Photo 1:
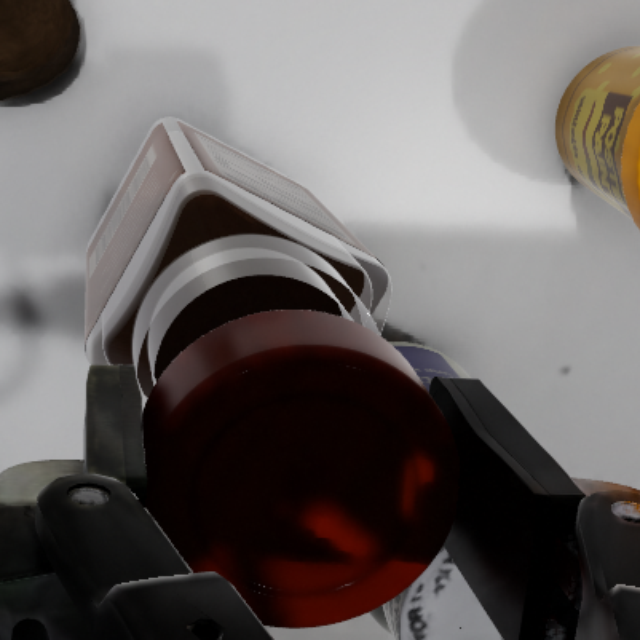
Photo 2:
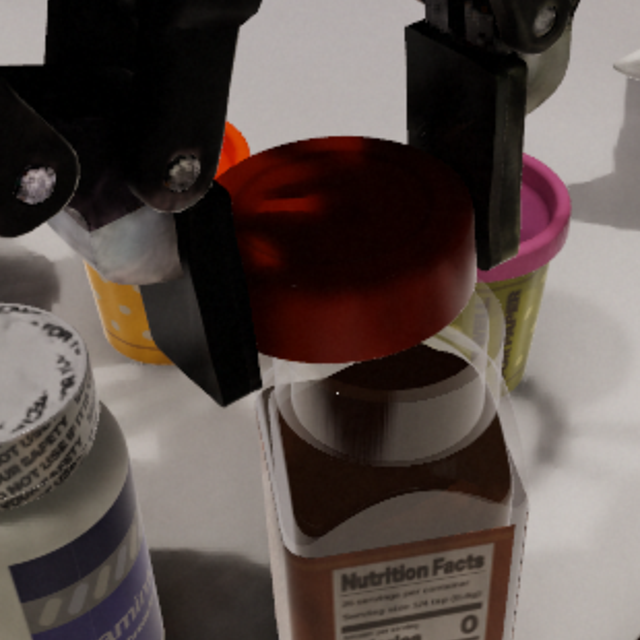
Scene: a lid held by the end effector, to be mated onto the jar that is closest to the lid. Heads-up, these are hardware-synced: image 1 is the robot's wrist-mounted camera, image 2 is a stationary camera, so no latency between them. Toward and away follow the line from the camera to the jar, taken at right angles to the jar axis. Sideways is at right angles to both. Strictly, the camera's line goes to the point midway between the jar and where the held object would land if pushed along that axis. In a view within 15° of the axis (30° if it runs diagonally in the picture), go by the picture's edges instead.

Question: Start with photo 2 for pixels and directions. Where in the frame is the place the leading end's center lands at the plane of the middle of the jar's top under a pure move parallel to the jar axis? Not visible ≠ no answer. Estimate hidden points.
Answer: [341, 299]
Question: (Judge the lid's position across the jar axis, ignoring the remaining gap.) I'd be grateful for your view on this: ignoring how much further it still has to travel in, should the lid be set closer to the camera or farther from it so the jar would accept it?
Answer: closer
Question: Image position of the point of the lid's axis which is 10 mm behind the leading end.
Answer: [334, 225]
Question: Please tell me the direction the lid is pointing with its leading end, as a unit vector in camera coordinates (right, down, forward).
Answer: [0.02, 0.75, 0.66]
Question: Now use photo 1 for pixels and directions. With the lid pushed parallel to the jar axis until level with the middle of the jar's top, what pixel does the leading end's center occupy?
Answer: [278, 433]
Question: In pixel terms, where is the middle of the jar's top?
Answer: [261, 379]
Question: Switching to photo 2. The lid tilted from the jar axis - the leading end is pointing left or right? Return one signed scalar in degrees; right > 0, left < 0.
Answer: 4
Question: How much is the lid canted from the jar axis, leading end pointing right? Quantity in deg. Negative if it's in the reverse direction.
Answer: 4
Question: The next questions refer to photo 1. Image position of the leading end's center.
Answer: [283, 446]
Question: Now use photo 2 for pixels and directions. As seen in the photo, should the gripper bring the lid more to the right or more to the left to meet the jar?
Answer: It should bring it more to the right.
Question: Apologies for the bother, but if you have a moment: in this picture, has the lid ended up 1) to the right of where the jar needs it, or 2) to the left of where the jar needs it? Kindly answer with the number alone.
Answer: 2
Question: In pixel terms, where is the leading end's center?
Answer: [340, 277]
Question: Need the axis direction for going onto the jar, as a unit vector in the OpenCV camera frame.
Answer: [-0.05, 0.72, 0.69]
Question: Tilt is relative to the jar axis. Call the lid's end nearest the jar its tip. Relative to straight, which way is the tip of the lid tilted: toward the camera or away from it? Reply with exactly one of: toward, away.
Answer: toward
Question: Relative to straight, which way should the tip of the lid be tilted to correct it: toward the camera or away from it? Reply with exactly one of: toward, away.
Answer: away
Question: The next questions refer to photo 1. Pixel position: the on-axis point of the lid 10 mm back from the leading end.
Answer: [297, 481]
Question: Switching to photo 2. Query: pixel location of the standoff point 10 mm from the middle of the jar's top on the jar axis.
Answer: [388, 270]
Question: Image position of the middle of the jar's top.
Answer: [388, 318]
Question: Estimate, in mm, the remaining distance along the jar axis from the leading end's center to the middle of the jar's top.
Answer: 4.7 mm
